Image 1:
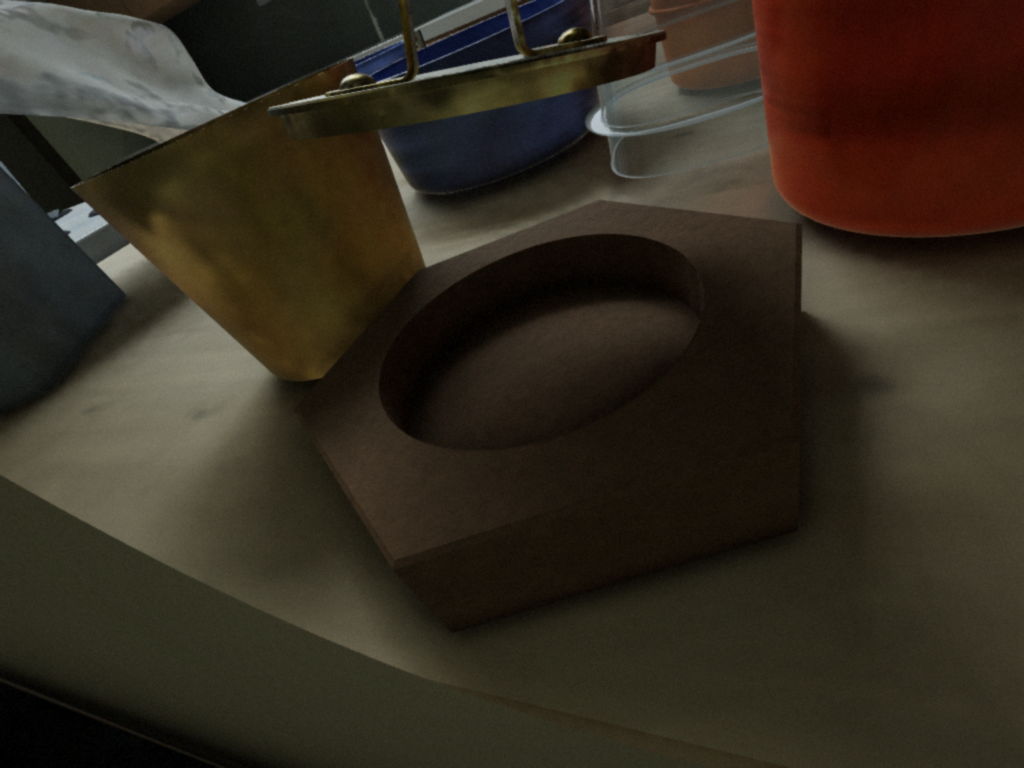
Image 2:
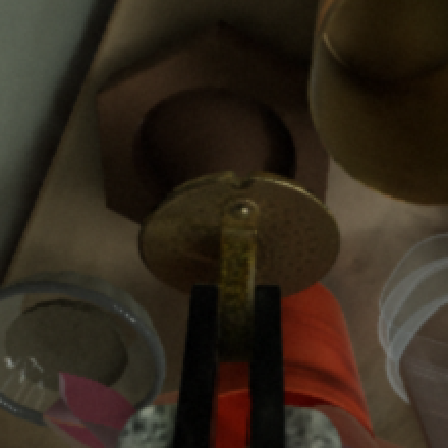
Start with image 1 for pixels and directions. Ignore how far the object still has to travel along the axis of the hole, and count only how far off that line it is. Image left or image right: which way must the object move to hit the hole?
Image left

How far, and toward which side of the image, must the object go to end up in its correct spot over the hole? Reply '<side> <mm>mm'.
left 4mm

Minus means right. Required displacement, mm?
4 mm

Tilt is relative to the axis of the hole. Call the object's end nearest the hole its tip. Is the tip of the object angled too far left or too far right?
Too far left

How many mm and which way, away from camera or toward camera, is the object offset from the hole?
12 mm away from the camera.

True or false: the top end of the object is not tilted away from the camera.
False
